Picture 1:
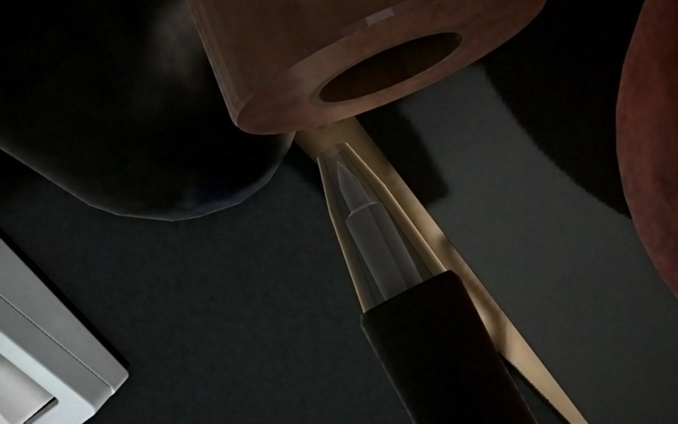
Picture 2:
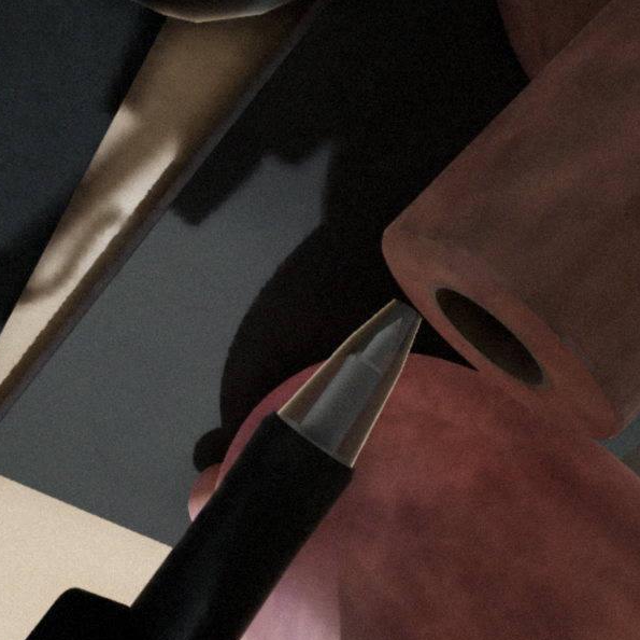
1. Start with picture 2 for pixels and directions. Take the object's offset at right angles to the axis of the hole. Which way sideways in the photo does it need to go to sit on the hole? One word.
right
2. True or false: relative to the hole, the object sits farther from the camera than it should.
False
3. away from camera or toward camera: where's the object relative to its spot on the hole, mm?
toward camera, 4.9 mm
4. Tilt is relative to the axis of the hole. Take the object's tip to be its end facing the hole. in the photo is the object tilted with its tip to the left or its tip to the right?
left
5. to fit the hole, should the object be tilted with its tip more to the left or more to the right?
right
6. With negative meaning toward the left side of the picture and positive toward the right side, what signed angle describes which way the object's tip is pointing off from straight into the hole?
-9°
